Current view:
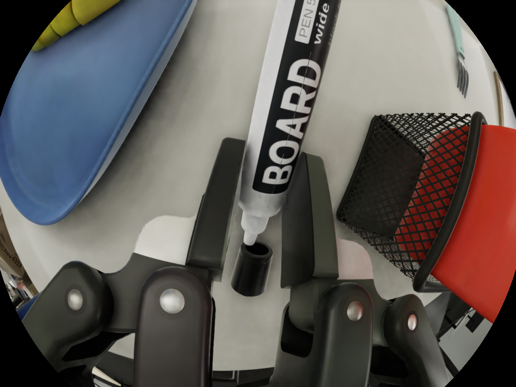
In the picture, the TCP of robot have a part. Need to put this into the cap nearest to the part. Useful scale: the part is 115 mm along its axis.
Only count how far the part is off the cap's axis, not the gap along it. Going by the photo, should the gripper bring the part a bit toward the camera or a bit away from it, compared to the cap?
A bit toward the camera, 1.6 mm.
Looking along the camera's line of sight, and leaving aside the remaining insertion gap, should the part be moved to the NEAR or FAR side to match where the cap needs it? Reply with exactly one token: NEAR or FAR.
NEAR
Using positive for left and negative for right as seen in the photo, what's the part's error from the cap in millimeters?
+4.4 mm
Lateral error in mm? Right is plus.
-4.4 mm
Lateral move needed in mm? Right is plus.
4.4 mm
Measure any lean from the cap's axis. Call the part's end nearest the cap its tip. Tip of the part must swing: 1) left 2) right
2
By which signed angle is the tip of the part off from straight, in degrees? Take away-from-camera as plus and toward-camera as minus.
+22°
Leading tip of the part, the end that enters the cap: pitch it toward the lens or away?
Toward the lens
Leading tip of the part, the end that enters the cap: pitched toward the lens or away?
Away
